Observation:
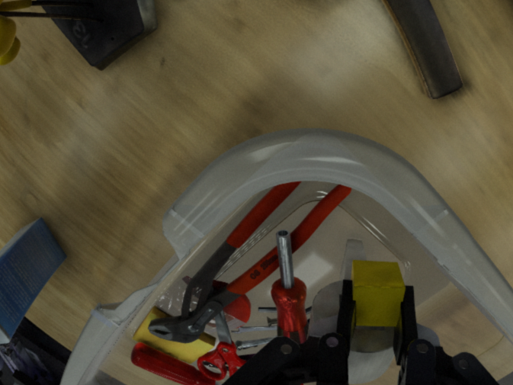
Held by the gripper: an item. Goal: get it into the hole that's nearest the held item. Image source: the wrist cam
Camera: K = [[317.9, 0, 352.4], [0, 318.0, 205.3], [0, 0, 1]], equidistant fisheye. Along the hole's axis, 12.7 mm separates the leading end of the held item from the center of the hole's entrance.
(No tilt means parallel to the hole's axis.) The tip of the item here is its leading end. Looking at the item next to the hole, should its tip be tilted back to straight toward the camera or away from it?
Its tip should be tilted back away from the camera.
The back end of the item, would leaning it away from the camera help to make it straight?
No
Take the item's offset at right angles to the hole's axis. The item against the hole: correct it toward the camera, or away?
away
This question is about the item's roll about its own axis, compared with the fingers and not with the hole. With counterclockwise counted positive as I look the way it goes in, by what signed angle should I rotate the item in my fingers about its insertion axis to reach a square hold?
-5°
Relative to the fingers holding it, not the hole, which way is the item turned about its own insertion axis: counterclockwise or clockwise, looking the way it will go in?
Counterclockwise
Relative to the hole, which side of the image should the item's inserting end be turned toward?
Left
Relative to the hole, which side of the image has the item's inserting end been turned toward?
Right
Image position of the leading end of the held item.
(372, 311)
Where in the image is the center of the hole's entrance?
(361, 312)
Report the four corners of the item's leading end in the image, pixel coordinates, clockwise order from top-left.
(349, 296), (391, 298), (397, 326), (349, 325)
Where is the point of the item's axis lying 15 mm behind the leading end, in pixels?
(375, 289)
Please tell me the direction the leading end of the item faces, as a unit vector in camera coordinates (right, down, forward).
[-0.09, 0.94, 0.33]
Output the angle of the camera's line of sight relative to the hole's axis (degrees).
43
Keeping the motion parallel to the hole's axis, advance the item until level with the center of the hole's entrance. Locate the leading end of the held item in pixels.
(367, 325)
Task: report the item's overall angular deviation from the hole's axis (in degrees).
11
